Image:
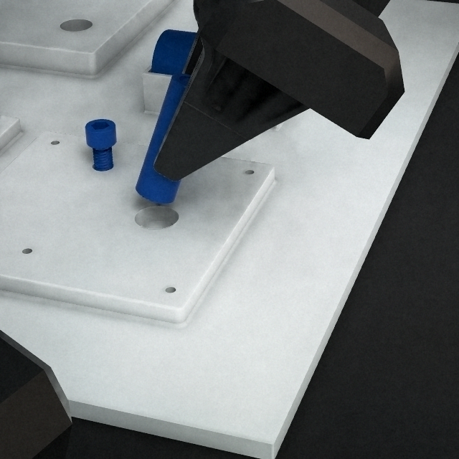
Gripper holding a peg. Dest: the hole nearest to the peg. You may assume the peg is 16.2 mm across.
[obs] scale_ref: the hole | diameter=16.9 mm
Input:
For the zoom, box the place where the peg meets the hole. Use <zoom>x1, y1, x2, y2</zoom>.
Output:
<zoom>110, 160, 210, 260</zoom>
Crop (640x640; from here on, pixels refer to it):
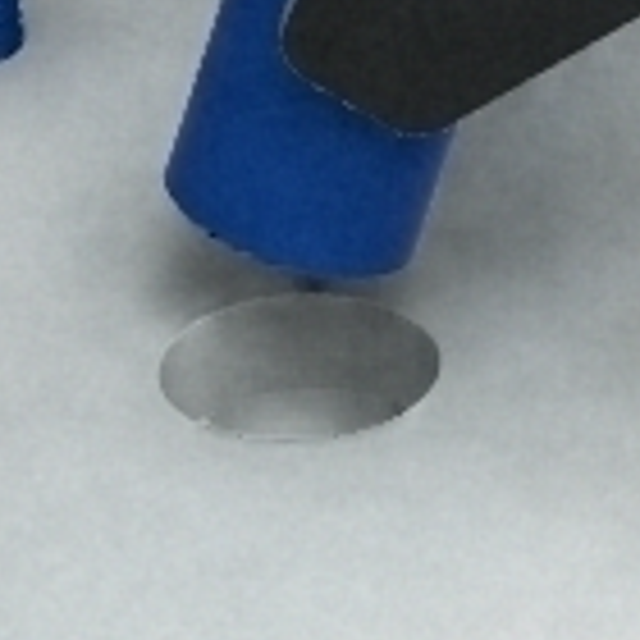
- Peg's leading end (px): (287, 218)
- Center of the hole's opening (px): (299, 364)
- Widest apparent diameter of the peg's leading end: 262 px
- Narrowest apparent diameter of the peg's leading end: 105 px
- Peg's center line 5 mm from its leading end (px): (311, 148)
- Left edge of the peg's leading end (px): (161, 185)
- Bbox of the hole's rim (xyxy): [159, 293, 438, 437]
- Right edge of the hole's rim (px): (439, 356)
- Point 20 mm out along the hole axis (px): (281, 81)
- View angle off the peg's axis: 66 degrees
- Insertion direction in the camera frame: [0.02, 0.85, 0.53]
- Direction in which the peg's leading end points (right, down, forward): [-0.32, 0.86, 0.41]
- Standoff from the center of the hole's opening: 7.9 mm
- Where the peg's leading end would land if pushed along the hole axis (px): (294, 328)
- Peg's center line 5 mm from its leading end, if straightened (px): (283, 148)
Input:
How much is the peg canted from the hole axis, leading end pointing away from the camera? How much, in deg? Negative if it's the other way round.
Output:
-5
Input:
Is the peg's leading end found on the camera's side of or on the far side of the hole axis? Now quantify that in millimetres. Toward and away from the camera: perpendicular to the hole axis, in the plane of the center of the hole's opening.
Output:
4.4 mm to the far side
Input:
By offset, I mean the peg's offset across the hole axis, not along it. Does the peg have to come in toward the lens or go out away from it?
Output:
in
